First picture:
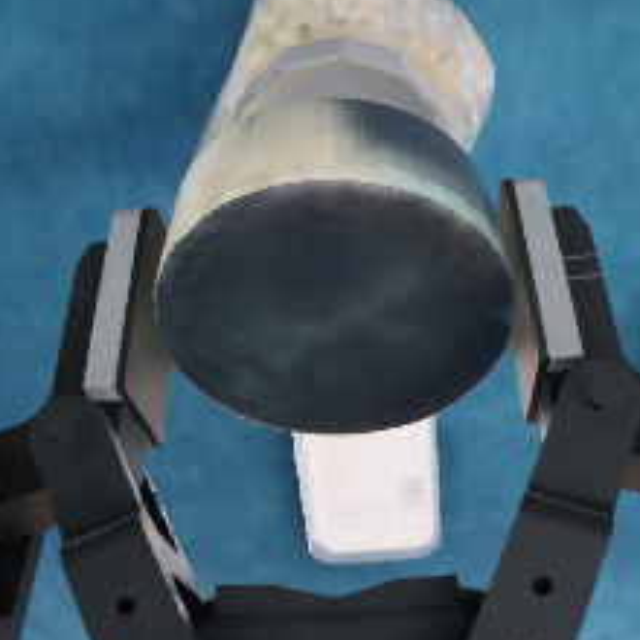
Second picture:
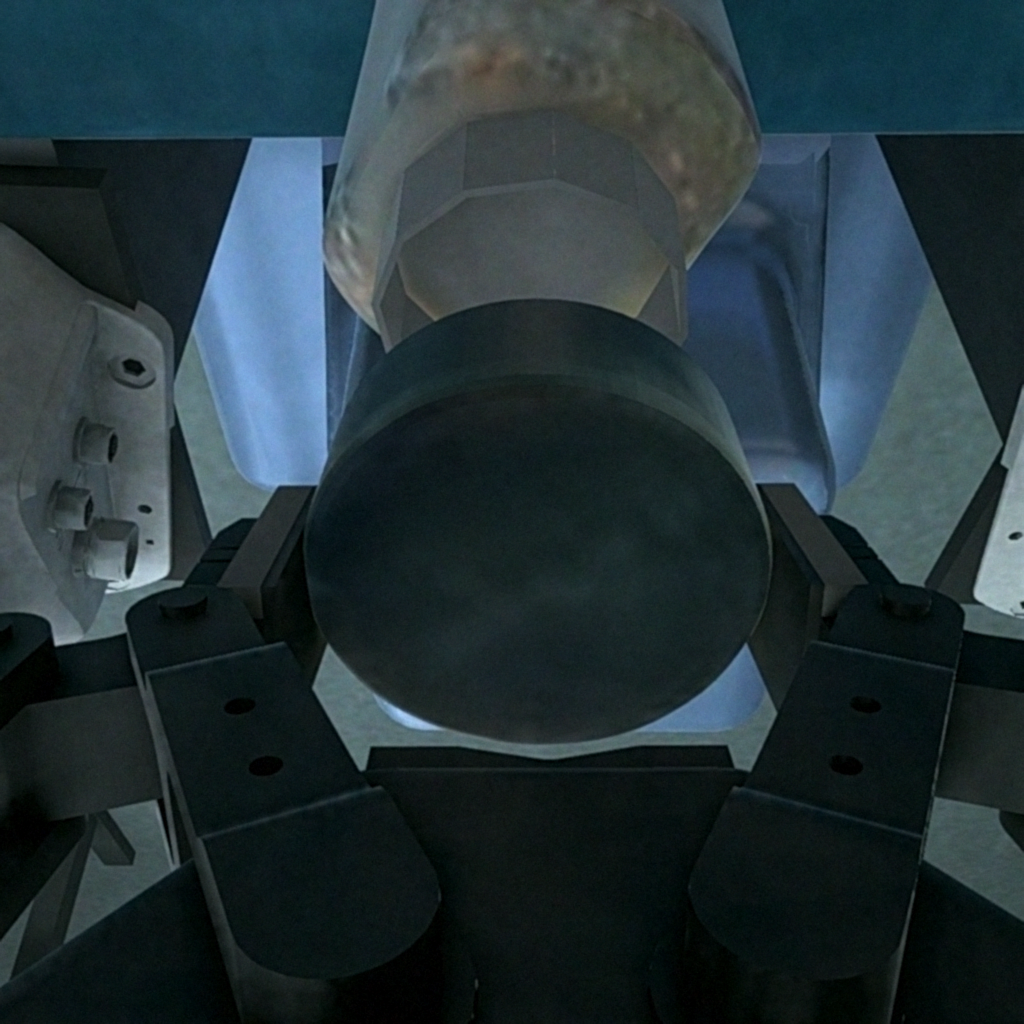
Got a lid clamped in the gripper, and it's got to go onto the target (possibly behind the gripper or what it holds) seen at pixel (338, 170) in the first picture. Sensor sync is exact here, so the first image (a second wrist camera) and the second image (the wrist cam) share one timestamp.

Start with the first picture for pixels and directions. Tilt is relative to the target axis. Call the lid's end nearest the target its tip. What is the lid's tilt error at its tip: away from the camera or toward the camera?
The tip is off by 14° toward the camera.
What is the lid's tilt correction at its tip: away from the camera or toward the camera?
The tip needs 14° away from the camera.
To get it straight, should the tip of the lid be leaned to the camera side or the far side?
Lean it 14° to the far side.
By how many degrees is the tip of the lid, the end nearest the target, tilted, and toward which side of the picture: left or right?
2° to the left
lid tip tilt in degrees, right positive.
-2
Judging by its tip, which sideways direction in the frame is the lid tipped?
Left
